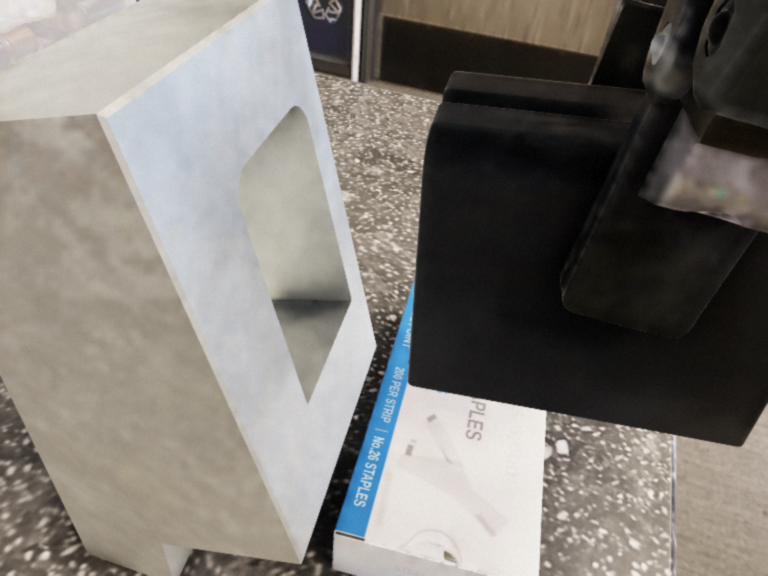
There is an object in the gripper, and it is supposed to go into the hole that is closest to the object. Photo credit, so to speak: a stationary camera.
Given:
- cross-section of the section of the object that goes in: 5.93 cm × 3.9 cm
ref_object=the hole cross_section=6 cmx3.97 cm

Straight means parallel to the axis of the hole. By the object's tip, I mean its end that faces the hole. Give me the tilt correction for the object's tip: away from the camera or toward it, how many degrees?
Away from the camera, 6°

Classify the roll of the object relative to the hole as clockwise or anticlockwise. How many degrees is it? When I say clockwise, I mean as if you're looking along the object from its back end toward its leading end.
Clockwise, 2°

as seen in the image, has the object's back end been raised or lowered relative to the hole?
it's been lowered.

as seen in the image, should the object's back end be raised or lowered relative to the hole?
it should be raised.

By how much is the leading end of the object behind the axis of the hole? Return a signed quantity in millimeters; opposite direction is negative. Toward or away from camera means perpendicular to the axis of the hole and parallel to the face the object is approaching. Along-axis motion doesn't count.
-1.3

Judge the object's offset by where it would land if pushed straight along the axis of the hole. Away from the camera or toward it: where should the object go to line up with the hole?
Away from it

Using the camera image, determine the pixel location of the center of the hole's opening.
(304, 253)

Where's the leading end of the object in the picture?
(427, 227)

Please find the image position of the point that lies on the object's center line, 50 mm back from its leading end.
(669, 261)

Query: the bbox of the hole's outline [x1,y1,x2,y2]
[229, 95, 352, 405]

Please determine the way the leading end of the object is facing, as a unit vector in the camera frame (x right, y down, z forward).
[-0.98, -0.15, 0.16]

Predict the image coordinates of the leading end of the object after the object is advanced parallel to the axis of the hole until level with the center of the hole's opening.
(302, 229)
